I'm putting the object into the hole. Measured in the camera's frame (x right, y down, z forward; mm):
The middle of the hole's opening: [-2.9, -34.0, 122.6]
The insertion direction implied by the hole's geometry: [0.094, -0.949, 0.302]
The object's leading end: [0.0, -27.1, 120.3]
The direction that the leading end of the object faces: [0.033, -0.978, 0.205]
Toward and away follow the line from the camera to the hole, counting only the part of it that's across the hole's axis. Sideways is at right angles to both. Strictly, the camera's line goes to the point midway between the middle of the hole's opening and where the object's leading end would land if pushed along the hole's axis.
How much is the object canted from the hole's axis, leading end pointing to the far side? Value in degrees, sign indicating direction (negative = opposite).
-6

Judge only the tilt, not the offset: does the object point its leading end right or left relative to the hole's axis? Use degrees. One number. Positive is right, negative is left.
-4

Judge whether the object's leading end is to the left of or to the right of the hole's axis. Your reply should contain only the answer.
Right
